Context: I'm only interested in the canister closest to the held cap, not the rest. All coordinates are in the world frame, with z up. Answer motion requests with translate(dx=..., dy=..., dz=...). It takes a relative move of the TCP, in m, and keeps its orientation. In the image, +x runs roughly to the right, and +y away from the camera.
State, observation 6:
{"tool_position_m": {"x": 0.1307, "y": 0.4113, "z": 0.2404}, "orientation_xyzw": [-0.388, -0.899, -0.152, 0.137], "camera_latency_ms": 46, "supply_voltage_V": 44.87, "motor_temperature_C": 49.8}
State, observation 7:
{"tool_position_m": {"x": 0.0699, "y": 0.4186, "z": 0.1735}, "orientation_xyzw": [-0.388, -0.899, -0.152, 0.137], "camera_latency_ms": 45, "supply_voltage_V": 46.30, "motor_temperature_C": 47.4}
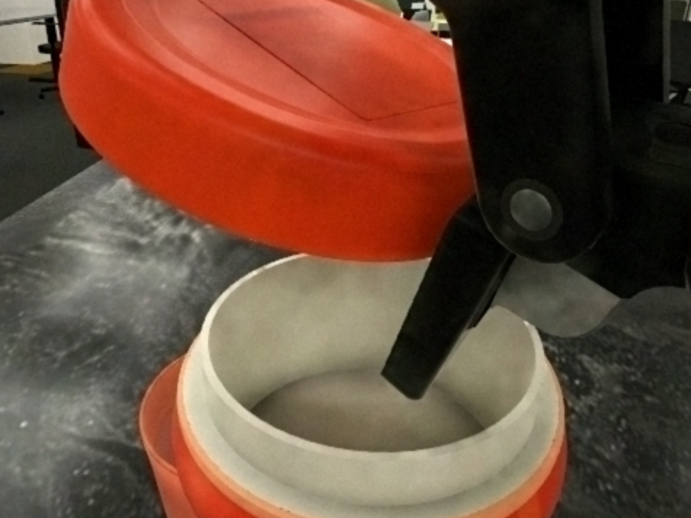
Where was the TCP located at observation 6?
{"x": 0.1307, "y": 0.4113, "z": 0.2404}
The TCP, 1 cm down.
translate(dx=0.0000, dy=0.0000, dz=-0.0100)
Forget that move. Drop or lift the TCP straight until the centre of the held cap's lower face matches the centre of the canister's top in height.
translate(dx=0.0000, dy=0.0000, dz=-0.0404)
